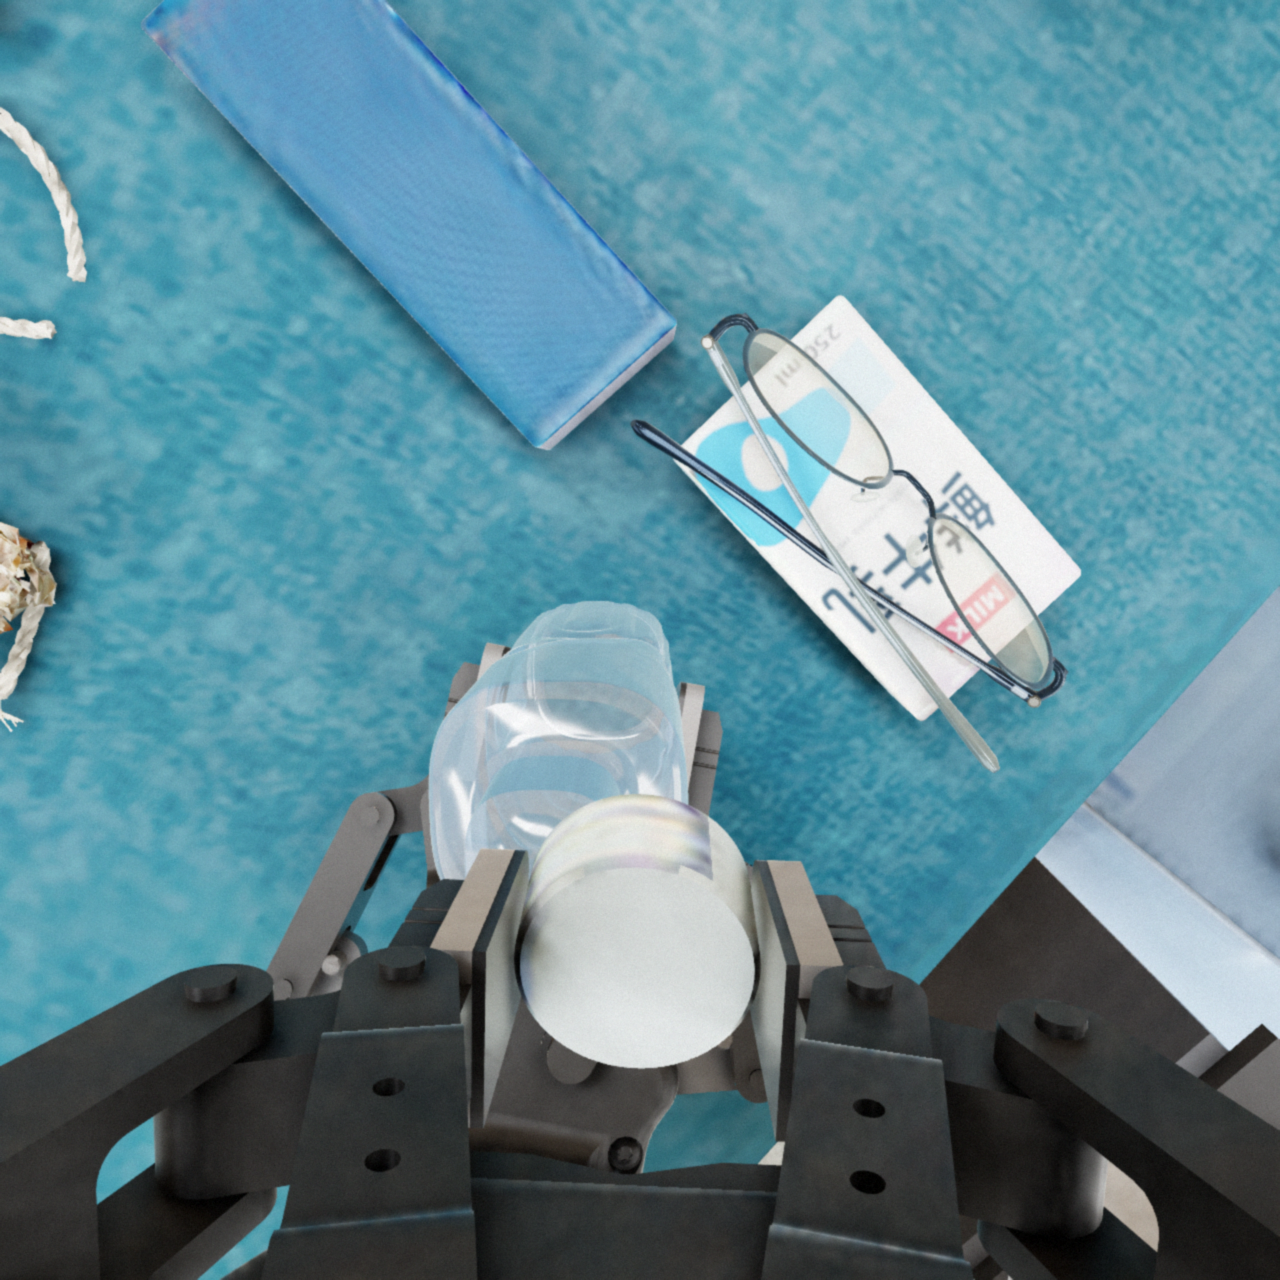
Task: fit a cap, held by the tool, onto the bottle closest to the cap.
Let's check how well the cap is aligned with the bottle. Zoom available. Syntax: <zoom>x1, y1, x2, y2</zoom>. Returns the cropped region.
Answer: <zoom>320, 640, 870, 1190</zoom>
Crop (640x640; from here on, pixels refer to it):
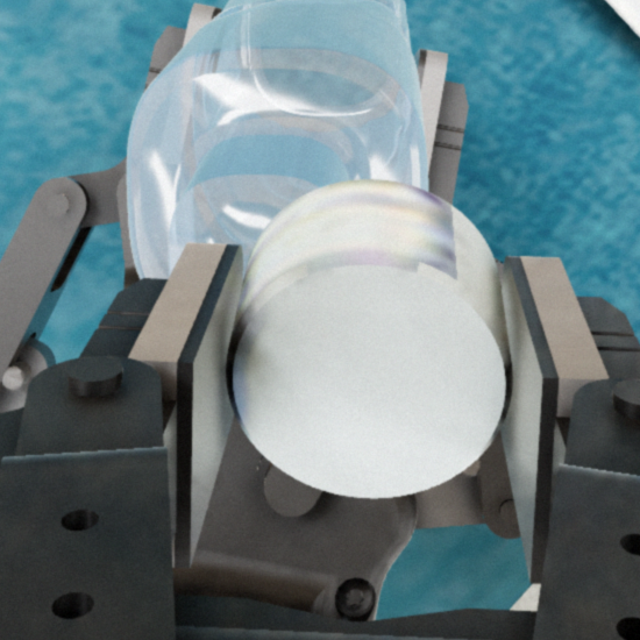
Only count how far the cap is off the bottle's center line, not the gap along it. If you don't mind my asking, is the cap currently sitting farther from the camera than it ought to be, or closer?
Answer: closer
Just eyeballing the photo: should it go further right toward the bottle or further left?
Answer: It should go further left.
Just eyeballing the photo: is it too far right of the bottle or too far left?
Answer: It's too far right.
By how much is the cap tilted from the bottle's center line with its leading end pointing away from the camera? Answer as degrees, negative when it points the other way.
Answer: -11.0
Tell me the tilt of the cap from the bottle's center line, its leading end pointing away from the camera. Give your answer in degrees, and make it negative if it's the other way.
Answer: -11.0
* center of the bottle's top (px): (258, 265)
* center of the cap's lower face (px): (372, 296)
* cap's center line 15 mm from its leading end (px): (370, 369)
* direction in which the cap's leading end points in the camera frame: [0.02, -0.35, 0.94]
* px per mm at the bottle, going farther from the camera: 6.8
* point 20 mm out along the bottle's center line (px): (240, 326)
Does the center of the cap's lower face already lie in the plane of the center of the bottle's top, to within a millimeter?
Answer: no
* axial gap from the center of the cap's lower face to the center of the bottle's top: 11.1 mm
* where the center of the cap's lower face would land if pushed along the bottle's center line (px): (373, 264)
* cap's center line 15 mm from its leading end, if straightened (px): (370, 347)
